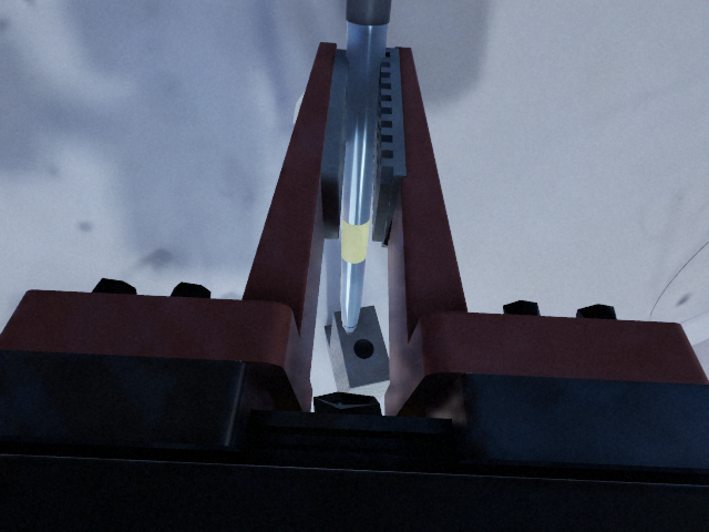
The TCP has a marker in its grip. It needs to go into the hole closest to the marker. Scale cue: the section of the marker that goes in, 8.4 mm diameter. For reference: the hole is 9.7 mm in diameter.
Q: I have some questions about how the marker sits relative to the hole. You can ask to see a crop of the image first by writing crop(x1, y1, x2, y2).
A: crop(270, 270, 390, 390)
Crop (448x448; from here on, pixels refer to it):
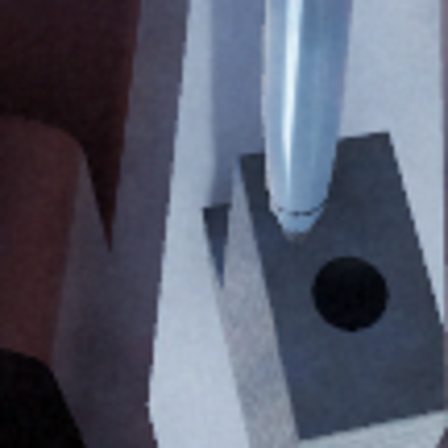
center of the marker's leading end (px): (295, 235)
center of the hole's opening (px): (350, 293)
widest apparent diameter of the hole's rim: 78 px
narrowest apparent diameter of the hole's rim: 73 px
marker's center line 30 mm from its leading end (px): (304, 82)
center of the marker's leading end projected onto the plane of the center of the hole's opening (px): (288, 265)
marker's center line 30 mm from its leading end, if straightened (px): (319, 129)
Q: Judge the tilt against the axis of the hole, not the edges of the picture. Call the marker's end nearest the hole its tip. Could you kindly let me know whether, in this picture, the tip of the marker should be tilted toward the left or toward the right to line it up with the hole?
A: The tip should be tilted toward the left.
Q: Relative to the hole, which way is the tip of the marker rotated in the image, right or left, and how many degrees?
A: Right, 5.7 degrees
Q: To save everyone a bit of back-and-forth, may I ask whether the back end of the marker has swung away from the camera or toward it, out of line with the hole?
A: Away
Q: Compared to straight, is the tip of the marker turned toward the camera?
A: Yes
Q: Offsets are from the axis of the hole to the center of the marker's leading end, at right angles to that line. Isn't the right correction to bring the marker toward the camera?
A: Yes
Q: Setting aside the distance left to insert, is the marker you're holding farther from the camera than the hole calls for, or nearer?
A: Farther
